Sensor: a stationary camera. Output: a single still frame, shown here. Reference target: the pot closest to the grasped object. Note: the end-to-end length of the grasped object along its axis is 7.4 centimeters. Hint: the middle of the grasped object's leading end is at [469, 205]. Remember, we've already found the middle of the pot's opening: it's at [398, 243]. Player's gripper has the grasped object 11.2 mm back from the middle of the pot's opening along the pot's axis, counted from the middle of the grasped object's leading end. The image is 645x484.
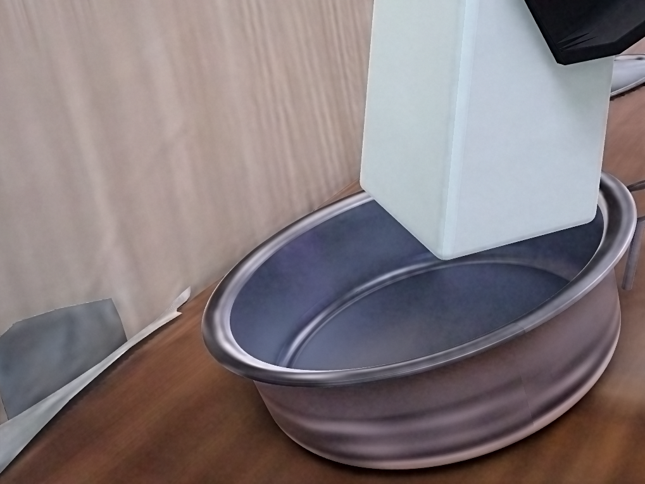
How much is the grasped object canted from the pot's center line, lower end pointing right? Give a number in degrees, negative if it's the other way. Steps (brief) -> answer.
Lower end at [469, 205]
30 mm back along its center line: [484, 51]
If it were straight, that would be at [427, 57]
The difference has a component of 53.6 px right
At about 5.83 px/mm, that's 53.6 / 5.83 = 9.2 mm
Its top leans asin(9.2 / 30) = 18° that way, so its lower end points left
=> -18
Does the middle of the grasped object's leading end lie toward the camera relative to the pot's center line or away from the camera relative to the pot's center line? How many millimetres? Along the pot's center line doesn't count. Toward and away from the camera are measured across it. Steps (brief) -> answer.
Lower end at [469, 205], pot at [398, 243]
Gap along the axis ≈ 11.2 mm
Pushed straight in, it lands at [482, 253]
Its miss has a component of 33.3 px toward the camera
Scale that way ≈ 1.9 px/mm
Offset = 33.3 / 1.9 = 17.5 mm
=> toward, 17.5 mm
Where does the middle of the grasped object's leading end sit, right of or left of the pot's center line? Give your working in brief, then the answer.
Lower end at [469, 205], pot at [398, 243]
Gap along the axis ≈ 11.2 mm
Pushed straight in, it lands at [482, 253]
Its miss has a component of 76.8 px right
Scale that way ≈ 4.57 px/mm
Offset = 76.8 / 4.57 = 16.8 mm
=> right
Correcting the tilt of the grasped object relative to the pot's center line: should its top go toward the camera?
no
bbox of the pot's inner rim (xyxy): [216, 161, 615, 370]
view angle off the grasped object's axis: 63°
